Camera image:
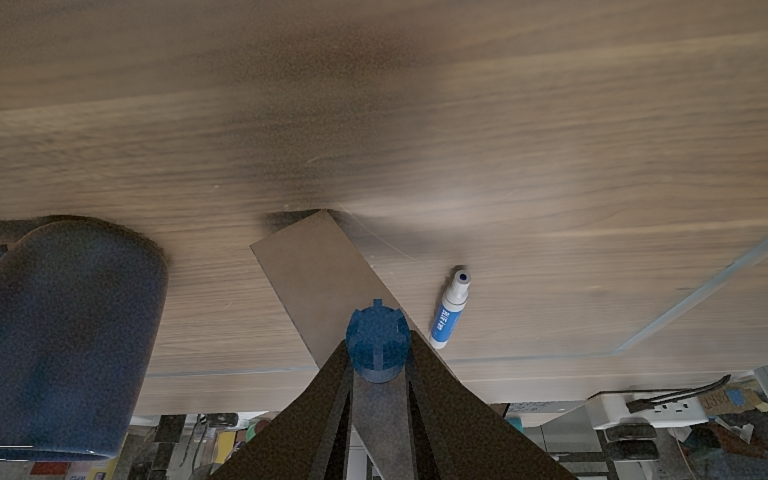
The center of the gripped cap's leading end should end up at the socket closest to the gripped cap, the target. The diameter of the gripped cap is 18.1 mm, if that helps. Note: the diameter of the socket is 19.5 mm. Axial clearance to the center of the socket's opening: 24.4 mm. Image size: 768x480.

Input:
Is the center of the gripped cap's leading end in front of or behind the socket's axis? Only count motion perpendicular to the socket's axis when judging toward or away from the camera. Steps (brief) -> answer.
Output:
Leading end at [378, 354], socket at [379, 357]
Gap along the axis ≈ 24.4 mm
Pushed straight in, it lands at [378, 373]
Its miss has a component of 16.4 px toward the viewer
Scale that way ≈ 2.64 px/mm
Offset = 16.4 / 2.64 = 6.2 mm
=> in front
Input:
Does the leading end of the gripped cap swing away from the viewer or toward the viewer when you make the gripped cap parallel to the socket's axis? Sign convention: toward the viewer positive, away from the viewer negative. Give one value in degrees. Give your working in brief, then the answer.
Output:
If it were straight, the gripped cap would be seen about 17° from end-on
It's seen about 14° from end-on
Its rear end leans 17 - 14 = 3° toward the viewer, so its leading end points away from the viewer
=> 3
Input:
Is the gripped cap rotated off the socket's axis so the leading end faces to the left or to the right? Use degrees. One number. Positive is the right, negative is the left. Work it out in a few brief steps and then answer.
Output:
Leading end at [378, 354]
20 mm back along its center line: [378, 335]
If it were straight, that would be at [378, 331]
The difference has a component of 0.4 px to the left
At about 3.6 px/mm, that's 0.4 / 3.6 = 0.1 mm
Its rear end leans asin(0.1 / 20) = 0° that way
=> 0
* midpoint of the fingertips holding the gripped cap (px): [379, 349]
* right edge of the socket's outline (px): [404, 357]
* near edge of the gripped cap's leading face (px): [378, 383]
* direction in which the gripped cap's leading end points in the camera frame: [-0.01, 0.53, 0.85]
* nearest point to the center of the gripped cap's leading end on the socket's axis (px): [379, 335]
